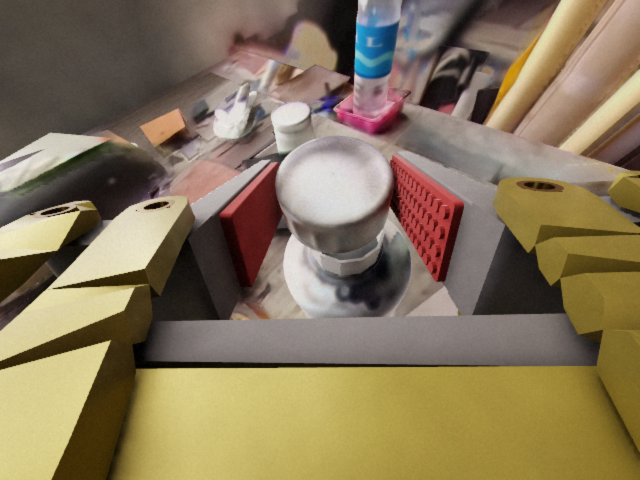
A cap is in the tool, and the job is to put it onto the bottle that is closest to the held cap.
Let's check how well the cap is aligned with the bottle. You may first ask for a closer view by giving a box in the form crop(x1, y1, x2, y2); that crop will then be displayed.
crop(260, 140, 440, 320)
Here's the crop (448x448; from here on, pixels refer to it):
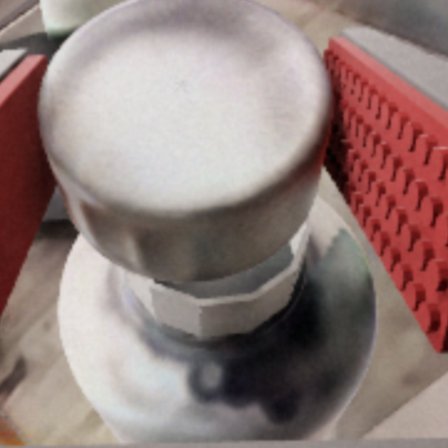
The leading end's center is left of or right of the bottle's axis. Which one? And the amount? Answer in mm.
Left, 5 mm
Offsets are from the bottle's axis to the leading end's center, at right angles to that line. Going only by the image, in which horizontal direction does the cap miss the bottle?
Leftward
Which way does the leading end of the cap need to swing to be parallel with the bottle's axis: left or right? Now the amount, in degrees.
Right, 1 degree
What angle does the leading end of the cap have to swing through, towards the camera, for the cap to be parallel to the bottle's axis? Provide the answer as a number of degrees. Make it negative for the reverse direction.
5
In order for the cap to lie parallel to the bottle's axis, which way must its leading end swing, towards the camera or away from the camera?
Towards
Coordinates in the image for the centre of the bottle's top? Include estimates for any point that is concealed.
(212, 218)
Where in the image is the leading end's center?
(187, 167)
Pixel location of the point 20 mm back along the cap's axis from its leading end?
(185, 95)
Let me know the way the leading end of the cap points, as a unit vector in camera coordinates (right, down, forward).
[0.08, 0.45, 0.89]
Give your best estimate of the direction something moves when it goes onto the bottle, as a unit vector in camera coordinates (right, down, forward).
[0.09, 0.52, 0.85]
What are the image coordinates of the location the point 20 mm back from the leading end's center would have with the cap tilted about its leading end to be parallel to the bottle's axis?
(183, 87)
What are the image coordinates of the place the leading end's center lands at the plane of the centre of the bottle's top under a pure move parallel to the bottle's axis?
(190, 223)
